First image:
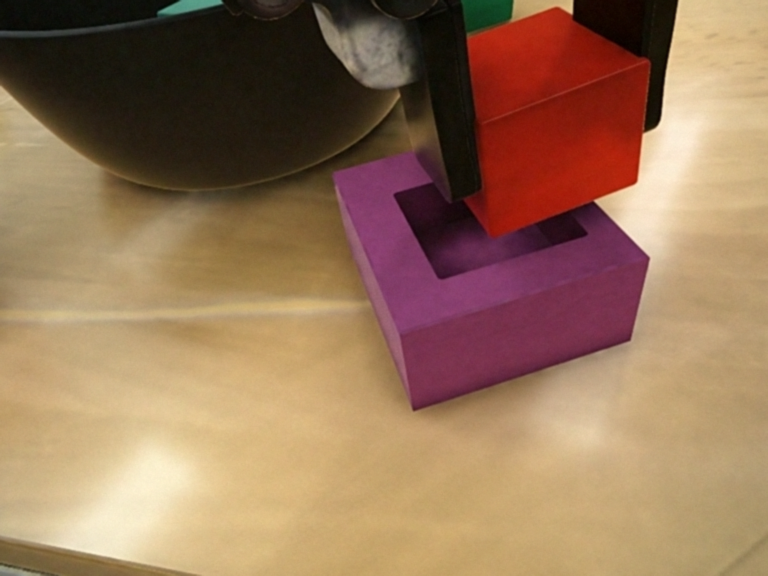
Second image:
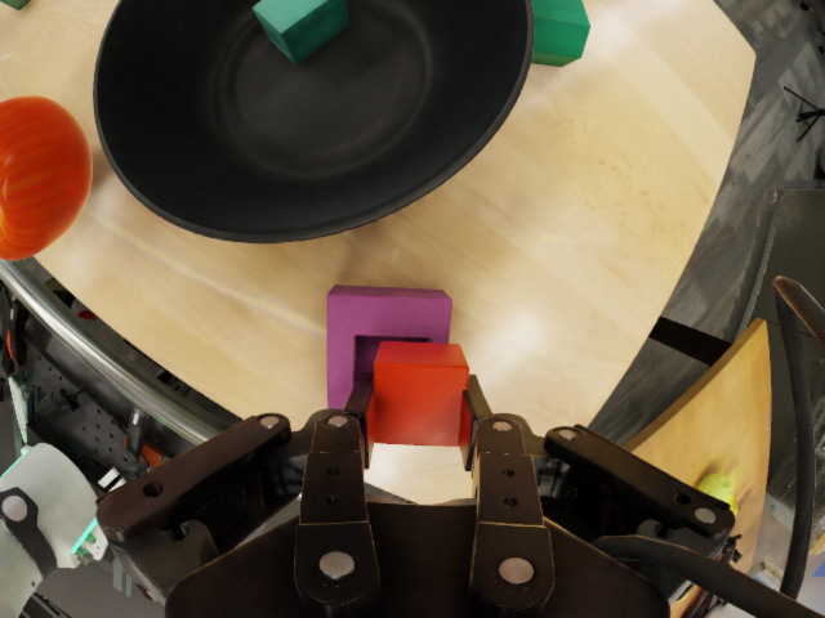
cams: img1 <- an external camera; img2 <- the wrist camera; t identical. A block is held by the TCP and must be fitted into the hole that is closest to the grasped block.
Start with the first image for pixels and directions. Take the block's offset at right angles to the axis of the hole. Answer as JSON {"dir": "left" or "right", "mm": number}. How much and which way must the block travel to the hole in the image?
{"dir": "left", "mm": 10}
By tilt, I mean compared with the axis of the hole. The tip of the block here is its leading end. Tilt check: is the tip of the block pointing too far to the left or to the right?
right
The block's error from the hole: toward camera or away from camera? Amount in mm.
Away from camera, 5 mm.
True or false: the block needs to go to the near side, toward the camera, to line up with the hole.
True
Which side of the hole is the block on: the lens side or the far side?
the far side
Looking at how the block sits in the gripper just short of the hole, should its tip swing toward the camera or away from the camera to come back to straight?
Its tip should swing 2° toward the camera.
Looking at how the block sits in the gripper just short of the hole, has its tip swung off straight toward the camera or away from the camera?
Its tip has swung 2° away from the camera.
